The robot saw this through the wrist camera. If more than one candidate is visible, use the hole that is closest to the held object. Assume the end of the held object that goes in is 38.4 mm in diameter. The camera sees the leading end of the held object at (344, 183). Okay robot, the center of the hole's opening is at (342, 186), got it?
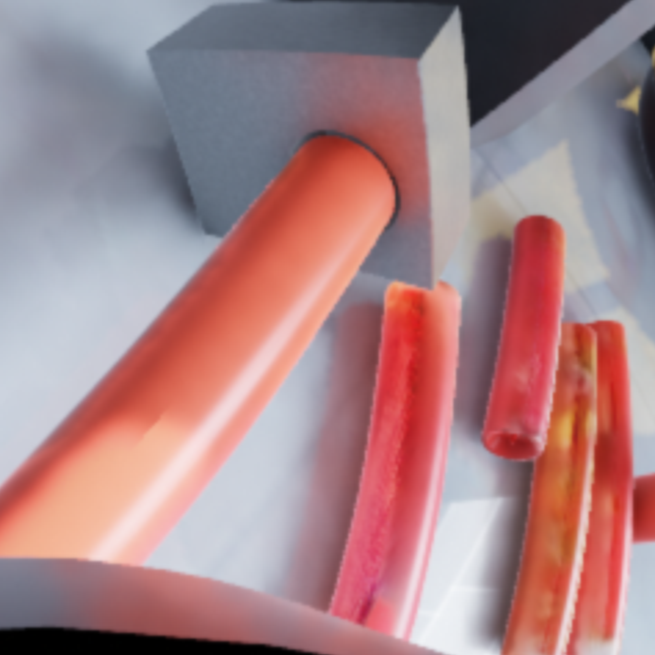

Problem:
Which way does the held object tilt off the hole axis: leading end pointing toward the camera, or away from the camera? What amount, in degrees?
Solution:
toward, 1°
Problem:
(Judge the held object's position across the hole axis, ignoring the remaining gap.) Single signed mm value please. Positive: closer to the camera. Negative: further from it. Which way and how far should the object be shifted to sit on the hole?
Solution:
-2
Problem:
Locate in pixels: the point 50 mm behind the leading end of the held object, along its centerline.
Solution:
(274, 276)
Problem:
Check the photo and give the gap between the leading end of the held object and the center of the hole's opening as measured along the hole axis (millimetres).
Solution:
1 mm
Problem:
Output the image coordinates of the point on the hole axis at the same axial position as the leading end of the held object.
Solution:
(341, 187)
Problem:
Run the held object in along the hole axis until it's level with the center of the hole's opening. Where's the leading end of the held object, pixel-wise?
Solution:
(345, 183)
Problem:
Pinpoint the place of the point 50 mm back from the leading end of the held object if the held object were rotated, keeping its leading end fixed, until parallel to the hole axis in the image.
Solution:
(275, 273)
